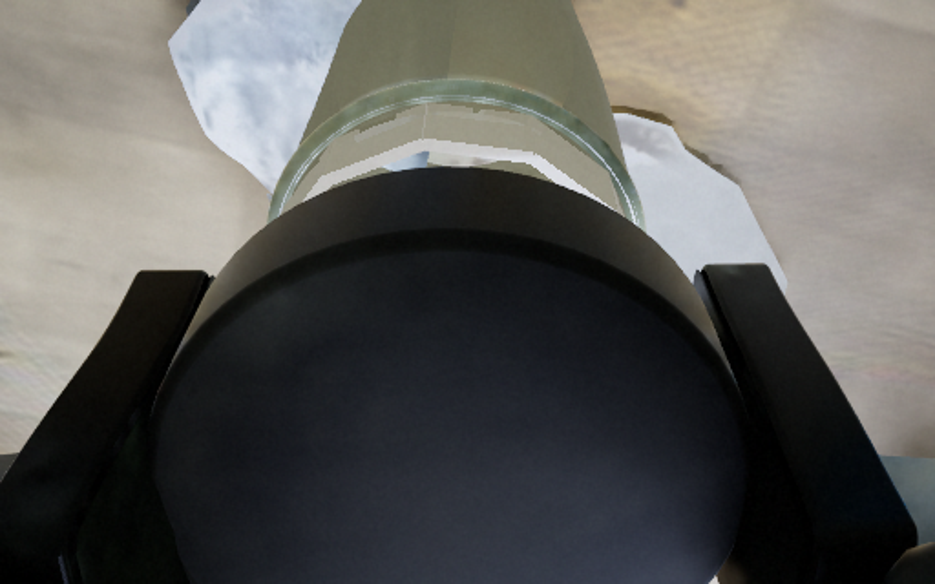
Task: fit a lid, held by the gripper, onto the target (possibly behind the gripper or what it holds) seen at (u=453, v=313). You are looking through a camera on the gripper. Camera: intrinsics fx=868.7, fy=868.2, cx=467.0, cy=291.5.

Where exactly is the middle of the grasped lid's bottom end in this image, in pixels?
(453, 410)
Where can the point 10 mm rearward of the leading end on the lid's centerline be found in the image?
(451, 481)
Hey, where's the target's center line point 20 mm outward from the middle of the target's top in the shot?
(446, 434)
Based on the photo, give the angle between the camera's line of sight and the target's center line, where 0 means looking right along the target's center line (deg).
37
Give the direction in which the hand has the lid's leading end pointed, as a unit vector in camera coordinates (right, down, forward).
[0.00, -0.49, 0.87]
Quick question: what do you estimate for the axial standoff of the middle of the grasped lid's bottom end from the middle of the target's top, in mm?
20.0
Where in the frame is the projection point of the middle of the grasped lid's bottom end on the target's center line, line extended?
(446, 434)
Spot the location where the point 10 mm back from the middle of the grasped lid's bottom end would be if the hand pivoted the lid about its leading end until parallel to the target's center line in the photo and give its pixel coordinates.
(450, 489)
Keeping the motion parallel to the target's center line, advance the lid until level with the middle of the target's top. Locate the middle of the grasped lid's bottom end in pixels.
(459, 290)
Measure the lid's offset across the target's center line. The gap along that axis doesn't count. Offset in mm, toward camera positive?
3.3 mm
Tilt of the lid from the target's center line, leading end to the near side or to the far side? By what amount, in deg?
6 degrees to the far side
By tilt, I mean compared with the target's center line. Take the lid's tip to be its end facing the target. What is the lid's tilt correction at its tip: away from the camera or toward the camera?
The tip needs 6° toward the camera.
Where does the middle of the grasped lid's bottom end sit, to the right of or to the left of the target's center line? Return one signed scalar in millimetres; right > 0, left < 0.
0.6
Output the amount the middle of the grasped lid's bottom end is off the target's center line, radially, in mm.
3.4
